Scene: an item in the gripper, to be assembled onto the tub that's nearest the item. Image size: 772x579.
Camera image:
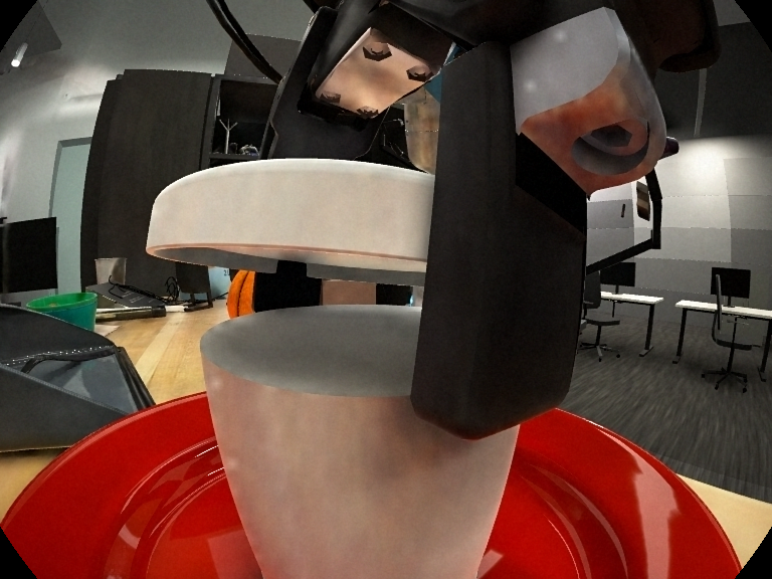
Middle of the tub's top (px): [365, 327]
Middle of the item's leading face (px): [345, 276]
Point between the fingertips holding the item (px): [333, 389]
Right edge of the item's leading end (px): [517, 292]
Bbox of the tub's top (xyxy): [200, 303, 531, 396]
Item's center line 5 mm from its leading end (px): [347, 252]
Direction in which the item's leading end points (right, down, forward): [-0.09, 1.00, -0.02]
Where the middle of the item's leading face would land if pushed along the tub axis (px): [345, 331]
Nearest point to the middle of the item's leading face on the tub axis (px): [366, 275]
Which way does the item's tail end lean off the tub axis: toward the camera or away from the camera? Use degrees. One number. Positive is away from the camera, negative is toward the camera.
6.4
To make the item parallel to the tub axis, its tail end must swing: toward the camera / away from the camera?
Toward
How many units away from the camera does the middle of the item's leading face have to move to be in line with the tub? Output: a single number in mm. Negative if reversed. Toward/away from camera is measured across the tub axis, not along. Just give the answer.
4.3
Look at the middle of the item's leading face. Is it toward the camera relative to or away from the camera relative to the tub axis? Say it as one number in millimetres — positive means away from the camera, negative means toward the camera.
-4.3
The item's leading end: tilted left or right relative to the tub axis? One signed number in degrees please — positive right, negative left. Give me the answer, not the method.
-4.6
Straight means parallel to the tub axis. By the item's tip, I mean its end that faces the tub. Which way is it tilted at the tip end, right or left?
left
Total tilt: 7.9°
